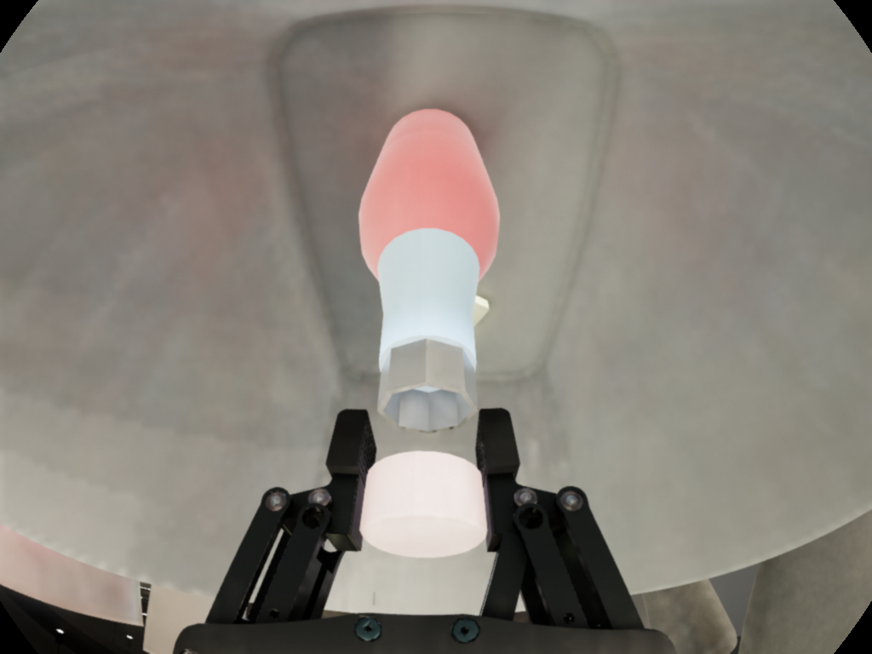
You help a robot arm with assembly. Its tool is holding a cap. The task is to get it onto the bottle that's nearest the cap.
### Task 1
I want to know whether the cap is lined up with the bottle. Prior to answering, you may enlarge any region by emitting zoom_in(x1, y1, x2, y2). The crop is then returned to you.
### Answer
zoom_in(290, 330, 590, 630)
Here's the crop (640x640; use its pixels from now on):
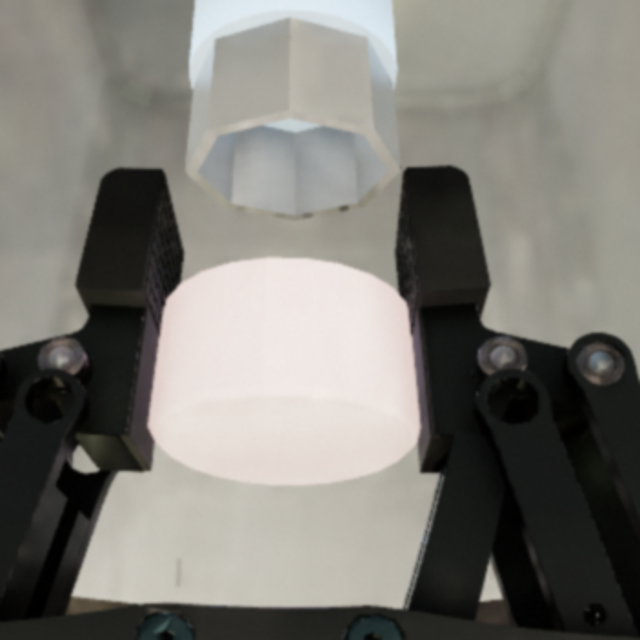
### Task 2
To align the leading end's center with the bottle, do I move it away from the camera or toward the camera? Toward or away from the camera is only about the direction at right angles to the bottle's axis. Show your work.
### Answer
Leading end at [286, 327], bottle at [292, 171]
Gap along the axis ≈ 13.9 mm
Pushed straight on, it lands at [287, 227]
Its miss has a component of 55.2 px away from the camera
Scale that way ≈ 3.83 px/mm
Offset = 55.2 / 3.83 = 14.4 mm
Final answer: toward
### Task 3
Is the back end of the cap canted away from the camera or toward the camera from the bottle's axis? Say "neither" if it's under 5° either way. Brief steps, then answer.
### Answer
If it were straight, the cap would be seen about 71° from end-on
It's seen about 60° from end-on
Its back end leans 71 - 60 = 11° toward the camera, so its leading end points away from the camera
Final answer: toward
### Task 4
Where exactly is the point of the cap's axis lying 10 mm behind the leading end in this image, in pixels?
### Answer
[285, 400]
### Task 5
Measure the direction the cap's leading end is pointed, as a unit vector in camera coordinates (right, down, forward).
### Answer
[0.00, -0.56, 0.83]
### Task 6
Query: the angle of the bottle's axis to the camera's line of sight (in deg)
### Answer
60
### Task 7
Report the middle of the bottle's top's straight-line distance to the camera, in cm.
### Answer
8.7 cm
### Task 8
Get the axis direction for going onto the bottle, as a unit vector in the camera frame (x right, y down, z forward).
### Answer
[-0.01, -0.72, 0.69]
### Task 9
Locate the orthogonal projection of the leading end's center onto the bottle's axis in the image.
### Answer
[292, 284]
